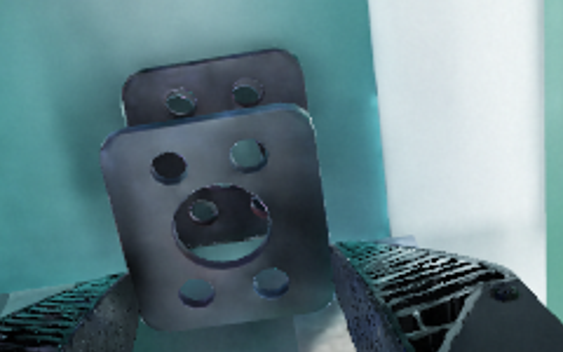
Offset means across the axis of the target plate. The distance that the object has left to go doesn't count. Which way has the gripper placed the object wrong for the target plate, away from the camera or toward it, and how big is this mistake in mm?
Away from the camera, 3 mm.

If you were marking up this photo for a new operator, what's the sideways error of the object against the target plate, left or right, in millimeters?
Left, 1 mm
